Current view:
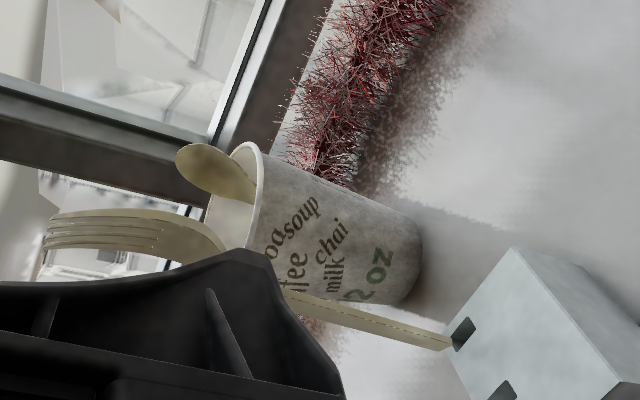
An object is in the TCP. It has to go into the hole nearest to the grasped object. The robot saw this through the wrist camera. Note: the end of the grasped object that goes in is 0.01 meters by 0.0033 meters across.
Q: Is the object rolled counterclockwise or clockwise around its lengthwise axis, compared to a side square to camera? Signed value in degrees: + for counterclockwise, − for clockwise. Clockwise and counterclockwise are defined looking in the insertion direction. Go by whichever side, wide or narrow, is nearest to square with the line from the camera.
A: 27.6
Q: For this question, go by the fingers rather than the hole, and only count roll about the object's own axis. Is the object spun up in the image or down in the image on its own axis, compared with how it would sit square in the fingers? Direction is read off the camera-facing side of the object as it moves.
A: down
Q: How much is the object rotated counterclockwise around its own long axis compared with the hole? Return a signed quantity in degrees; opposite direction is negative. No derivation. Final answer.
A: -23.6
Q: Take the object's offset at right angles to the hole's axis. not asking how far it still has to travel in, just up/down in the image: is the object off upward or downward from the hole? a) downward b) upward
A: a
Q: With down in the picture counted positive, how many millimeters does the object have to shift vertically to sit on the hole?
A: -5.4 mm
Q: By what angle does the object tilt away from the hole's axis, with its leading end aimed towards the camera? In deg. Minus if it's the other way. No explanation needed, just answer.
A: 2.9
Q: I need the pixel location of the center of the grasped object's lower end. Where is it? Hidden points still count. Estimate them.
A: (445, 344)
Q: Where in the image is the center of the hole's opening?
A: (462, 333)
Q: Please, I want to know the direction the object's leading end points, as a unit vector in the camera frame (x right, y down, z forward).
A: [0.87, 0.33, 0.36]
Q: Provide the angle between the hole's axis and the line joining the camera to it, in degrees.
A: 47.2 degrees
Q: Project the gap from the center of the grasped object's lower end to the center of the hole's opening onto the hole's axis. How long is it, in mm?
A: 8.0 mm
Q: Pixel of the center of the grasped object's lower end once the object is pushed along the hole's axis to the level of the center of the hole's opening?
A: (460, 347)
